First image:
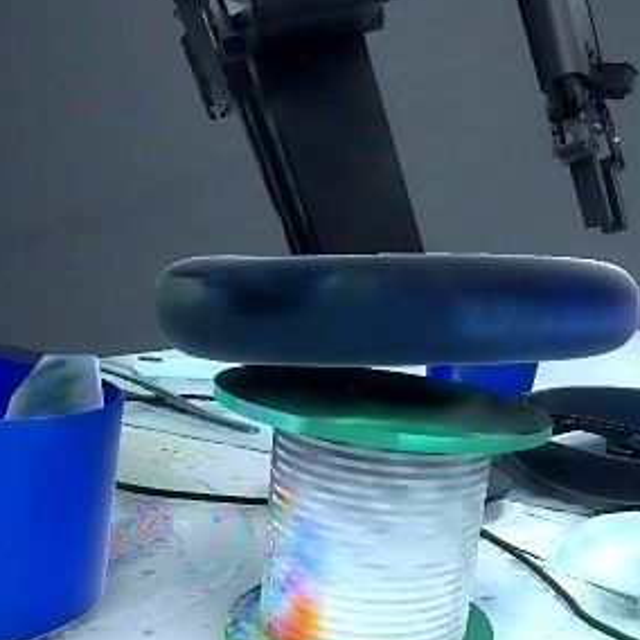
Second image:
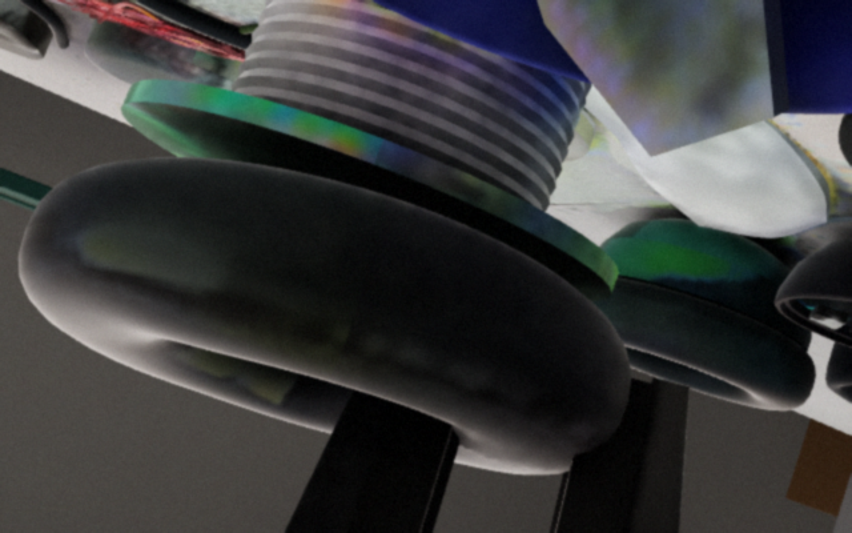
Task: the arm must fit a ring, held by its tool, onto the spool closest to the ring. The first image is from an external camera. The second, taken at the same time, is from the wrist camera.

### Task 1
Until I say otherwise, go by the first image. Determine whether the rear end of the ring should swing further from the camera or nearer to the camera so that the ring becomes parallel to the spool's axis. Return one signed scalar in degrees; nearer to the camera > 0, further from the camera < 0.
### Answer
3
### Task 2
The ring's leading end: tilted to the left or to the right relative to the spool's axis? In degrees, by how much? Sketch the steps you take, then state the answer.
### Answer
Leading end at (409, 354)
20 mm back along its center line: (406, 260)
If it were straight, that would be at (420, 262)
The difference has a component of 14.6 px to the left
At about 4.74 px/mm, that's 14.6 / 4.74 = 3.1 mm
Its rear end leans asin(3.1 / 20) = 9° that way, so its leading end points to the right
Answer: 9 deg right
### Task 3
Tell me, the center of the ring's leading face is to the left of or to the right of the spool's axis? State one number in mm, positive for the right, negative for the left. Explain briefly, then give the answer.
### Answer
Leading end at (409, 354), spool at (391, 395)
Gap along the axis ≈ 9.5 mm
Pushed straight on, it lands at (404, 397)
Its miss has a component of 13.3 px to the right
Scale that way ≈ 4.54 px/mm
Offset = 13.3 / 4.54 = 2.9 mm
Answer: 2.9
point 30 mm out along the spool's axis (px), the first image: (407, 257)
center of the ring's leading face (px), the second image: (344, 274)
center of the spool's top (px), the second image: (367, 212)
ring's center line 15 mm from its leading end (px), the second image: (314, 372)
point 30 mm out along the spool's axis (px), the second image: (293, 407)
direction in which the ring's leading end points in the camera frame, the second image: [0.26, -0.93, 0.25]
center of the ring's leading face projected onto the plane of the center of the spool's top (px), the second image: (367, 214)
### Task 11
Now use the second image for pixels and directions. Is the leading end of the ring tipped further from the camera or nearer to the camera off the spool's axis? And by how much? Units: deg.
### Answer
9 deg further
